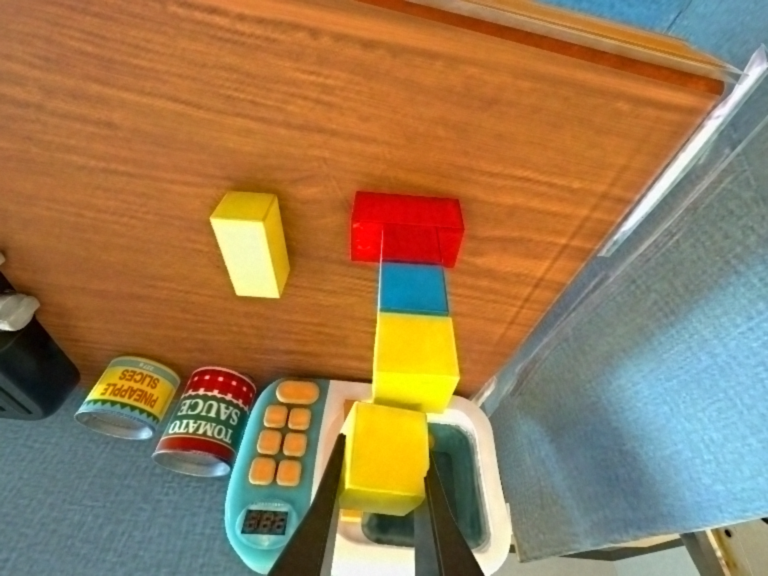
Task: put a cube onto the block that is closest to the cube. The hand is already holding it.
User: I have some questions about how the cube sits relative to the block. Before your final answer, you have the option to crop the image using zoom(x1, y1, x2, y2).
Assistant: zoom(290, 330, 500, 540)
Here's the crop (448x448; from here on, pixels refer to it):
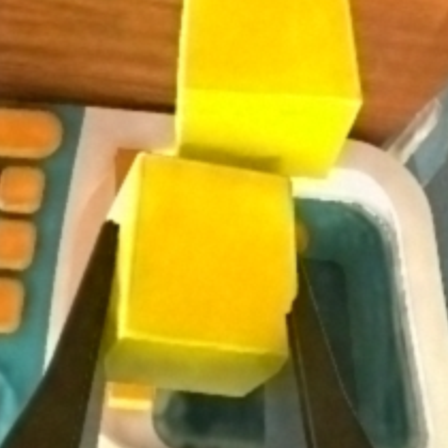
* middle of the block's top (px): [260, 139]
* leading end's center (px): [195, 195]
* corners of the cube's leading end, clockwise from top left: [139, 148], [294, 175], [243, 234], [106, 213]
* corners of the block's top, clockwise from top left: [178, 90], [364, 103], [330, 182], [170, 171]
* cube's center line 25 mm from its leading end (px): [189, 340]
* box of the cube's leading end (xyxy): [106, 148, 294, 234]
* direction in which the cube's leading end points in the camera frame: [0.04, -0.71, 0.70]
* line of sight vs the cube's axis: 67°
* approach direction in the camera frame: [0.04, -0.71, 0.71]
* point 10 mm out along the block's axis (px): [261, 194]
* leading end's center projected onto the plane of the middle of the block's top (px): [196, 178]
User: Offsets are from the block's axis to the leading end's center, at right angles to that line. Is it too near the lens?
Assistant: No
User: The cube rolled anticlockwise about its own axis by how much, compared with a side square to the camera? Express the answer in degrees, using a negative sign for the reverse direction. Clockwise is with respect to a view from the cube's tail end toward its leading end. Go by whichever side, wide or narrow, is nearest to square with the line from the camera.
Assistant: -15
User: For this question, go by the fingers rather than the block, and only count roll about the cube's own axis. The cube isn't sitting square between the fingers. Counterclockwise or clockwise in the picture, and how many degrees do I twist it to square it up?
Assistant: Counterclockwise, 12°
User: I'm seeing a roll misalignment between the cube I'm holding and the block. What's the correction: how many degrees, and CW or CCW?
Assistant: 12° CCW
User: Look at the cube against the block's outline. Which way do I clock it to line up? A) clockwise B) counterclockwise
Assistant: B
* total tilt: 1°
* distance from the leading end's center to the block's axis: 20 mm
